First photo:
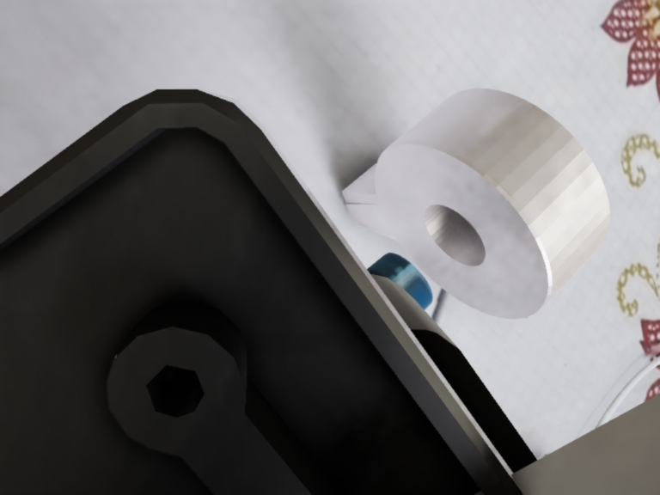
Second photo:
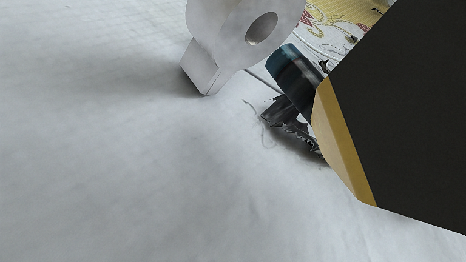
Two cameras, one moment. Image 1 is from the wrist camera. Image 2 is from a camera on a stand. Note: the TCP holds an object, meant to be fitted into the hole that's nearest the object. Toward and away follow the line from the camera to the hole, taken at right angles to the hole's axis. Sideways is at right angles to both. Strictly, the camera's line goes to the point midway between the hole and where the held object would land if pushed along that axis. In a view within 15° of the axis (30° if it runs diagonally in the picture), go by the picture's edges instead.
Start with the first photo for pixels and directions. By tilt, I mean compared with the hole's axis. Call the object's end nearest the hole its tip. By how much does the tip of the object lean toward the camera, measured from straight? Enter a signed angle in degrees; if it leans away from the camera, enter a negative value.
2°
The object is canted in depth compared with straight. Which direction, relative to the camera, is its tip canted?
Toward the camera
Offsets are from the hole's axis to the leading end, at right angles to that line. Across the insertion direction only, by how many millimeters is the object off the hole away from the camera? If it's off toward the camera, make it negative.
+3.3 mm
